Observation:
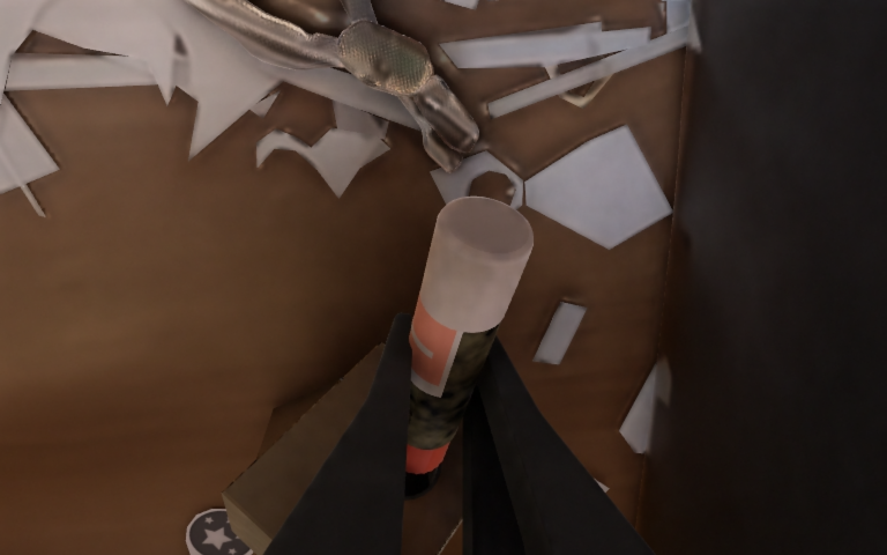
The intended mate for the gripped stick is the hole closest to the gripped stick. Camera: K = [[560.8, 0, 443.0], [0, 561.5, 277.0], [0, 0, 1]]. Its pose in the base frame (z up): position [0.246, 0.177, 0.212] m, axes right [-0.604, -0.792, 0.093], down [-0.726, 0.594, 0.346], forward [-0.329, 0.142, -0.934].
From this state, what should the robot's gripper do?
Swing the gripped stick's tail end 4 deg to the near side, pivoting on its leading end. Shift the gripped stick 2 mm left. Then guide it straight in.
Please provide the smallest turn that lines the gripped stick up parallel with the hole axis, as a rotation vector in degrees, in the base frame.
[-3, -3, 0]
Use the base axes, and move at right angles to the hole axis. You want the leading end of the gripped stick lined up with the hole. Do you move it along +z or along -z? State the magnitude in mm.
1 mm -z
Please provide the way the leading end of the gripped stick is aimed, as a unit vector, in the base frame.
[-0.62, 0.67, -0.41]
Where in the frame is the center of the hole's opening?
(404, 462)
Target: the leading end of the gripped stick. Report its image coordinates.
(415, 447)
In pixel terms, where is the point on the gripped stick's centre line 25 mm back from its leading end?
(431, 397)
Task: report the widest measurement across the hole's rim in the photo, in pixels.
68
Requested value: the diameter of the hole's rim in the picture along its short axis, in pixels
65
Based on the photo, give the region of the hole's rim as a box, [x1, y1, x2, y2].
[370, 430, 437, 496]
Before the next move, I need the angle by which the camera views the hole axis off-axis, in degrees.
24
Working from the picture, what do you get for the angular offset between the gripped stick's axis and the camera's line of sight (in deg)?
30
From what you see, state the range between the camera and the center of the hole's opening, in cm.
17.7 cm
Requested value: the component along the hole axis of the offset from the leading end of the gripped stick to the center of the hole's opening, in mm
12
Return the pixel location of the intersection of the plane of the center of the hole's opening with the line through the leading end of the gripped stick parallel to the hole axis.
(409, 464)
